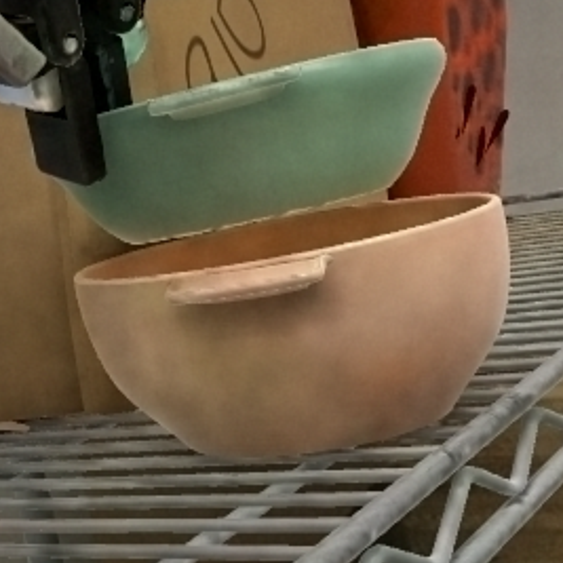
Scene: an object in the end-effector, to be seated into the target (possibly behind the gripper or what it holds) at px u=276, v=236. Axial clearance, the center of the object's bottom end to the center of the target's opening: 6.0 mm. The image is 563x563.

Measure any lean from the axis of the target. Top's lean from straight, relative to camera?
2.6° away from the camera.
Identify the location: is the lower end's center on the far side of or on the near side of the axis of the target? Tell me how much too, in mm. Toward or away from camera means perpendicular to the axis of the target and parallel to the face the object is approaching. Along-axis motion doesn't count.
Can't tell exactly from this view: probably between 8.0 mm to the near side and 19.0 mm to the far side. I'd look again from closer, or from another side.
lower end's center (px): (258, 216)
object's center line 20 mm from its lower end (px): (242, 150)
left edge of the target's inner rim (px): (80, 272)
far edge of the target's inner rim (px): (272, 220)
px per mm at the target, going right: 3.6
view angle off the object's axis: 88.2°
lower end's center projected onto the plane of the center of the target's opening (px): (262, 235)
